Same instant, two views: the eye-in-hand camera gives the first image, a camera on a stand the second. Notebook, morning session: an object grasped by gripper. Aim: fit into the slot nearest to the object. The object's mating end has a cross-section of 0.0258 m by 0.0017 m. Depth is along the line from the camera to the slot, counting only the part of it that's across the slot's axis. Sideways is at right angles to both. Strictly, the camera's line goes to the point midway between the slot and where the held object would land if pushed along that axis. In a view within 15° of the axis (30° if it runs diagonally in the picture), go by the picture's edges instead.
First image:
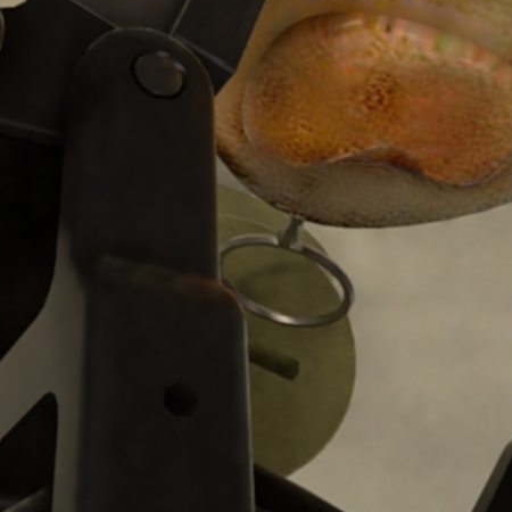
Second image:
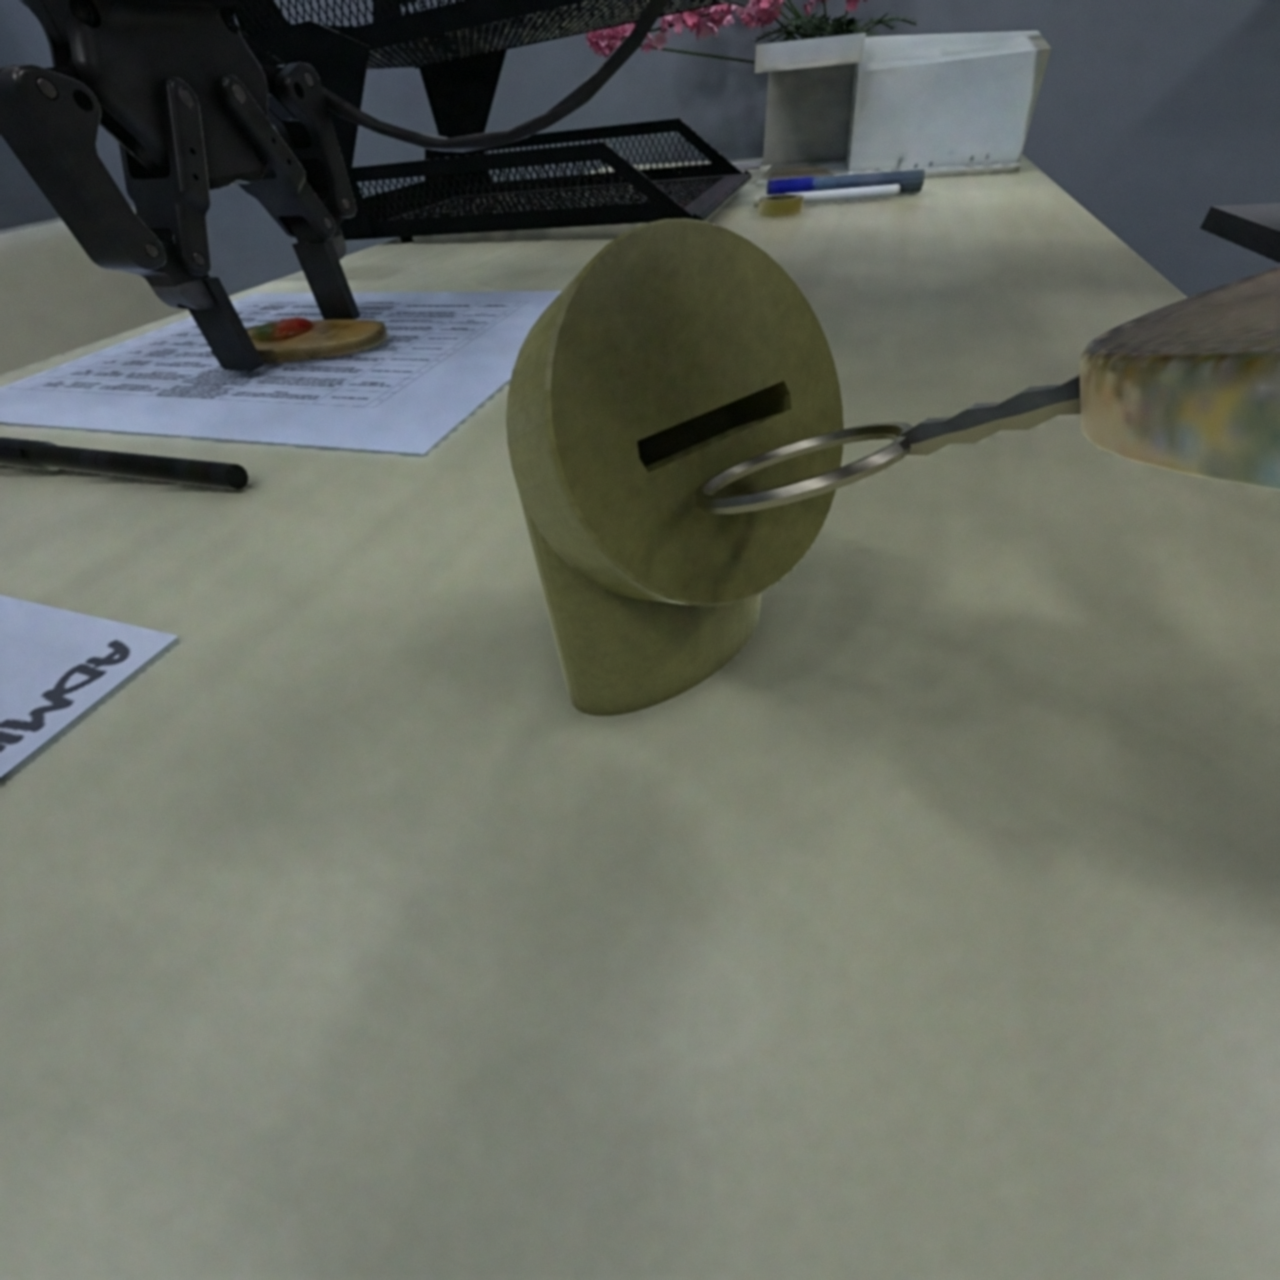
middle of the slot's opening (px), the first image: (229, 340)
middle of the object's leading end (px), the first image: (254, 311)
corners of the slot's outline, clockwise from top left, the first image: (162, 297), (302, 362), (295, 383), (153, 317)
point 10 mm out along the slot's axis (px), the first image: (247, 321)
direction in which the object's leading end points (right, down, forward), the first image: [-0.42, 0.54, 0.73]
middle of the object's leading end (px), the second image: (729, 473)
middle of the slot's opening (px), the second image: (720, 423)
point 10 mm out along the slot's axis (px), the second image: (770, 406)
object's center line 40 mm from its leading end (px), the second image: (1053, 440)
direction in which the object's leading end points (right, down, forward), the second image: [-0.49, -0.19, 0.85]
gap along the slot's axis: 1.6 mm
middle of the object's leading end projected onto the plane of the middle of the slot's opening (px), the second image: (722, 474)
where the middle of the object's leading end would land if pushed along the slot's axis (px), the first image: (251, 314)

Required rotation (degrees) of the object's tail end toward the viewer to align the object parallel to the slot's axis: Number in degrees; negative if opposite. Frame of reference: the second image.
-2

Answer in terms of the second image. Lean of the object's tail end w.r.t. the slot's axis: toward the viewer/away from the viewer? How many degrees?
toward, 2 deg

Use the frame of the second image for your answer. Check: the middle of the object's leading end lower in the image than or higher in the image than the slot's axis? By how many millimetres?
lower, 6.7 mm
